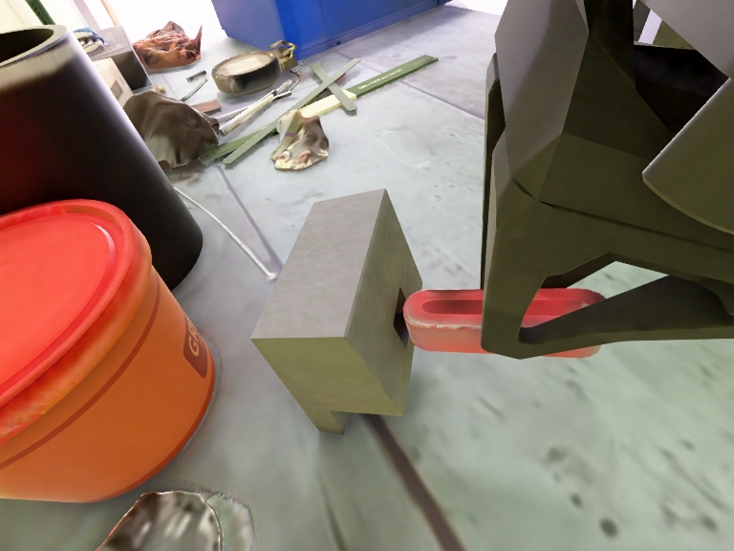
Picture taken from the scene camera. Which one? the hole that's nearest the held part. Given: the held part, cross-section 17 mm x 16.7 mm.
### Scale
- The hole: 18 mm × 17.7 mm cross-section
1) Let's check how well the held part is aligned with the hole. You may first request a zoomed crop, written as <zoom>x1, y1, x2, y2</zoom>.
<zoom>350, 230, 570, 450</zoom>
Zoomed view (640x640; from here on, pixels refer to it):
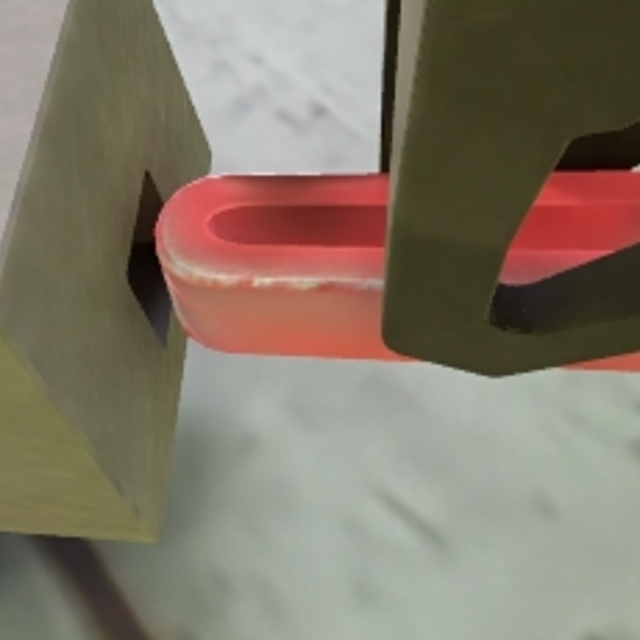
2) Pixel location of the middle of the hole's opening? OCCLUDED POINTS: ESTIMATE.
[155, 258]
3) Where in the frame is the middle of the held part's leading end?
[165, 260]
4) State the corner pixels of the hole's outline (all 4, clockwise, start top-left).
[146, 165], [181, 241], [165, 350], [125, 278]
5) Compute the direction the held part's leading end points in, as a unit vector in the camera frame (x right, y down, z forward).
[-0.95, 0.02, 0.31]
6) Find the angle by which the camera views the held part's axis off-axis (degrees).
79
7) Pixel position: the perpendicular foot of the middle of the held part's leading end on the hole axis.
[175, 257]
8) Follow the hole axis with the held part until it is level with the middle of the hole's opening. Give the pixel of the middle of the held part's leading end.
[145, 261]
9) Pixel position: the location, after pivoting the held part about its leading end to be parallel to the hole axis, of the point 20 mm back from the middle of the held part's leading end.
[322, 255]
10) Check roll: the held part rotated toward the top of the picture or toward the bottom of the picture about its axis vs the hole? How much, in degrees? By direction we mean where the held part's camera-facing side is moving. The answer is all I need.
1° down
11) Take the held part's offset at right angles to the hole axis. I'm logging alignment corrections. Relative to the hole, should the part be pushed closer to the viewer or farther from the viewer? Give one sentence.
It should be pushed farther from the viewer.
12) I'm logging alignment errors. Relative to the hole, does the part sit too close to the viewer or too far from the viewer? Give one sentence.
It sits too close to the viewer.
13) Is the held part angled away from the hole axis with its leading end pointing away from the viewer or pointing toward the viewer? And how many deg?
6° toward
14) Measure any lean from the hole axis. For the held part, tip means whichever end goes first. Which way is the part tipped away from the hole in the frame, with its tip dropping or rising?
rising
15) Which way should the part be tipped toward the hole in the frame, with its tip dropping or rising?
dropping
